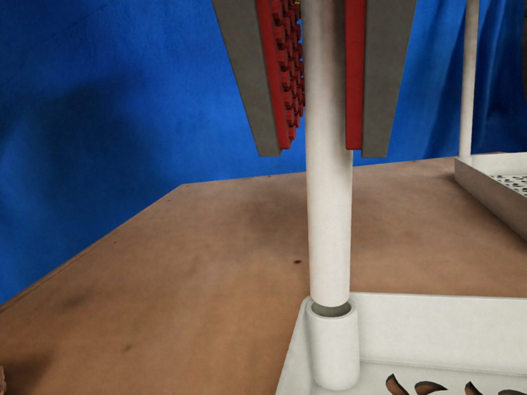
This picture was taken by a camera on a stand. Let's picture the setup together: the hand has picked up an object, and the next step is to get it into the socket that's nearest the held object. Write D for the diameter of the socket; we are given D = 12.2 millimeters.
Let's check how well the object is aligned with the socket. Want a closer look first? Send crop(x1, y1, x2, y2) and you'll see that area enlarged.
crop(240, 160, 410, 330)
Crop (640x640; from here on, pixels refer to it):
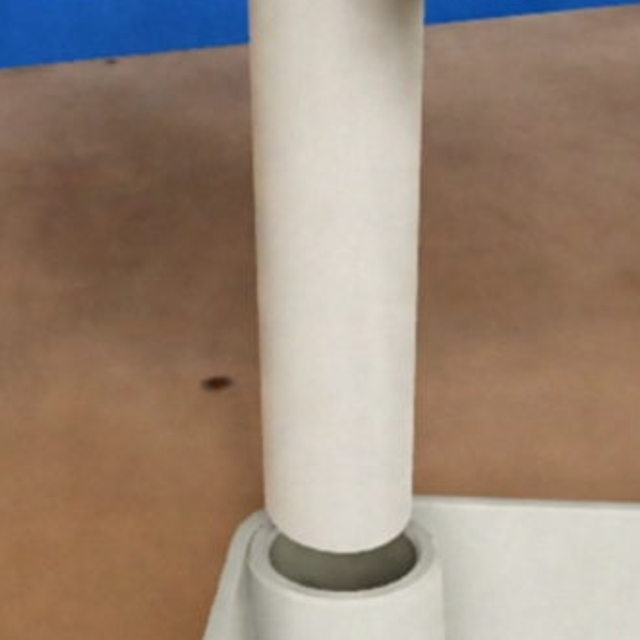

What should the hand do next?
Tilt the object's rear end 3 deg left and 11 deg away from the camera, pivoting on its leading end. Move the object 0.5 mm toward the camera. Then push it straight in.

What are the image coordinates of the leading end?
(337,504)

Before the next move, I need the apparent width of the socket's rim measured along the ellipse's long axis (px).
147 px

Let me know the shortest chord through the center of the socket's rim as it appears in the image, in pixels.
77 px

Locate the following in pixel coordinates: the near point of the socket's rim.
(344,590)

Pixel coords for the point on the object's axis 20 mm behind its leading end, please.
(336,302)

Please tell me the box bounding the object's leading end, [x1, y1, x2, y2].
[265, 459, 411, 555]

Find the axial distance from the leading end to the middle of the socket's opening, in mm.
3.8 mm

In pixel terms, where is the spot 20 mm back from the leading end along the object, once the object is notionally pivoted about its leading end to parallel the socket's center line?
(321,281)

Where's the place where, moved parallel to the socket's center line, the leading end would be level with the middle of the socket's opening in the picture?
(339,545)
